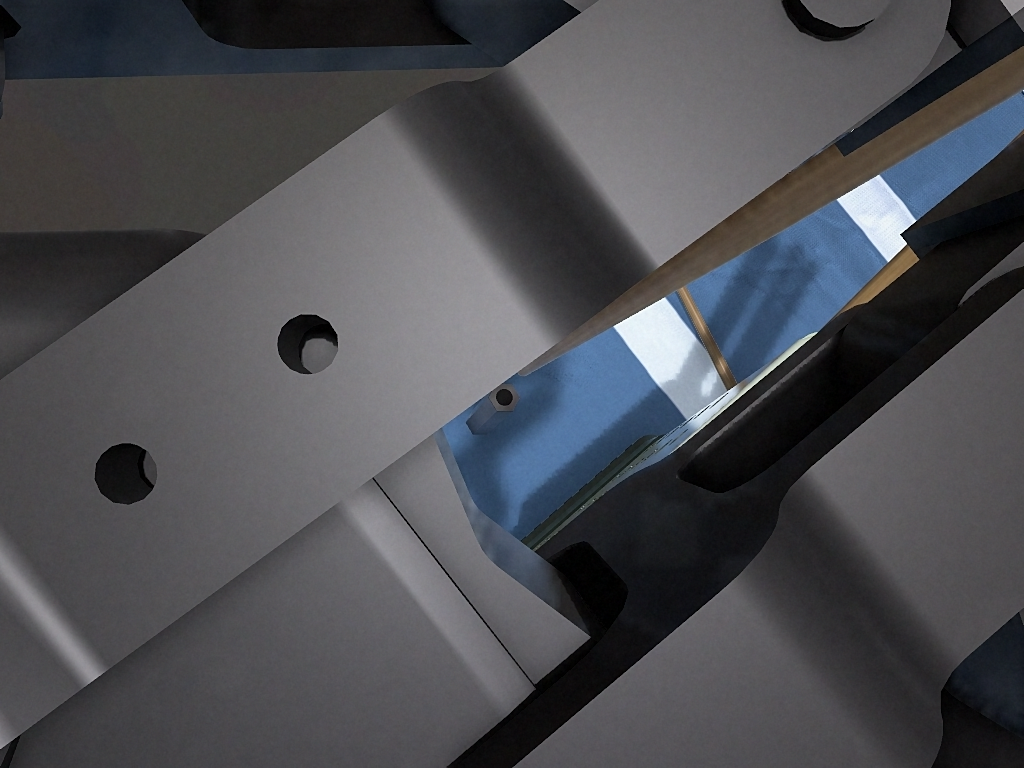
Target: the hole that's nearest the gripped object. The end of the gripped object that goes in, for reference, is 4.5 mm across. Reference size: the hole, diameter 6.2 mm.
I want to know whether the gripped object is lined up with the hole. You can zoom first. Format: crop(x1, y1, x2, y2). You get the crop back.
crop(480, 340, 580, 440)
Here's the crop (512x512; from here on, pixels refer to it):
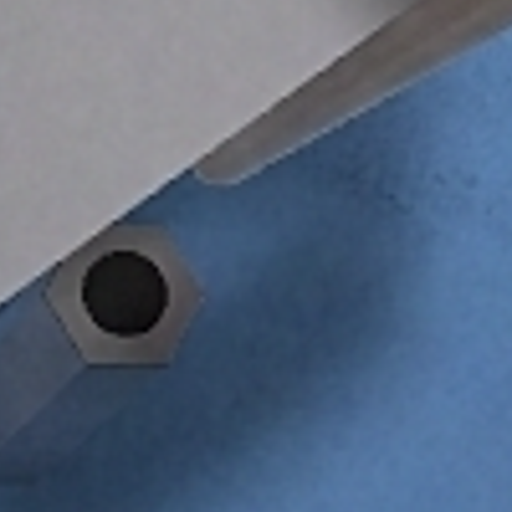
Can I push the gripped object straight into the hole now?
Not yet. Tilt the gripped object's tail end 4.2° toward the top of the picture, pivoting on its bottom. Shift the gripped object 0.11 cm right and 0.17 cm toward the bottom of the picture. Then push it straight in.
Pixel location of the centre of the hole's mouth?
(125, 293)
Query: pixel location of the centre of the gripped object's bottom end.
(212, 162)
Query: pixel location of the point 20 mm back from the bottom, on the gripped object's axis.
(289, 112)
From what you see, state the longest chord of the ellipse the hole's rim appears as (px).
88
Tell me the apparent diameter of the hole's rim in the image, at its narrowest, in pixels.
84
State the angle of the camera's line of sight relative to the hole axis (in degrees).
16.1
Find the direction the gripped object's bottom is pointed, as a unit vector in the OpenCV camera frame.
[-0.22, 0.14, 0.97]
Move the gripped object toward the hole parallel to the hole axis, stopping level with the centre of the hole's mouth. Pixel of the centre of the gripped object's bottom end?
(109, 270)
